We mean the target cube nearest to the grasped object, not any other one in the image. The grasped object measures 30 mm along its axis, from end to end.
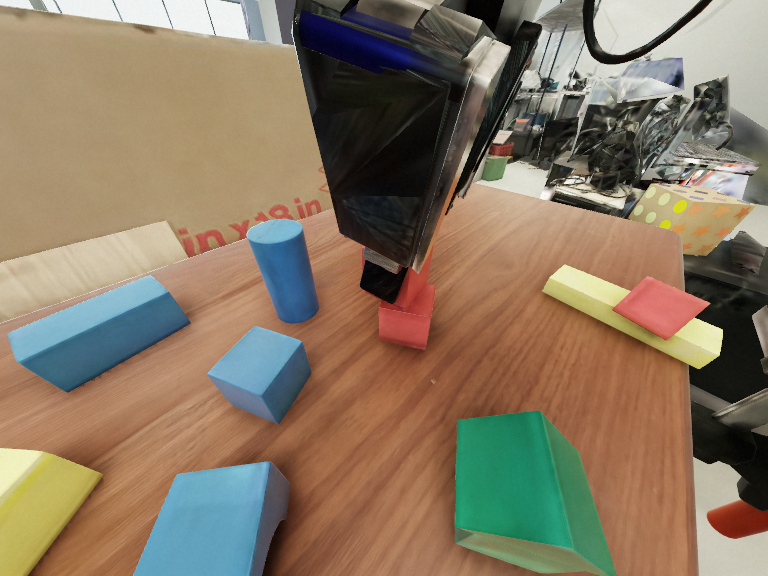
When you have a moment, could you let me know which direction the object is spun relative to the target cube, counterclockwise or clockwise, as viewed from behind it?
Clockwise

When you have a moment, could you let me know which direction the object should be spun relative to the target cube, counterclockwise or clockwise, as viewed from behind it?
Counterclockwise

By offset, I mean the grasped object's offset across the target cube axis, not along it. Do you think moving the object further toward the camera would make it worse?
No

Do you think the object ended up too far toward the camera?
No

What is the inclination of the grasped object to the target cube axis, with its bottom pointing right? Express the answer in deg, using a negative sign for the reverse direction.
-2

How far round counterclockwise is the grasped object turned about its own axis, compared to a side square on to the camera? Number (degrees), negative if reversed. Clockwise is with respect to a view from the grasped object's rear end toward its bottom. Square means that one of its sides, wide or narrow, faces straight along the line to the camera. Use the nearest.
-26

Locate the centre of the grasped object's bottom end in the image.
x=395, y=287

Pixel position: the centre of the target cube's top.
x=409, y=295

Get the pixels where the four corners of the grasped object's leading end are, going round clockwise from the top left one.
x=362, y=291, x=387, y=268, x=427, y=284, x=405, y=311

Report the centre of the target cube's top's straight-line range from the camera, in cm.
14.5 cm

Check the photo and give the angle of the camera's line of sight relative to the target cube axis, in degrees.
49°

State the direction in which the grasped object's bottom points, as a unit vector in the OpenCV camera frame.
[-0.05, 0.77, 0.64]

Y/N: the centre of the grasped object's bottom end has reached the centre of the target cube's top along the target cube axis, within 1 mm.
yes

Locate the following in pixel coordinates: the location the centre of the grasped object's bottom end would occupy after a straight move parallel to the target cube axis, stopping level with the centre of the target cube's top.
x=395, y=288
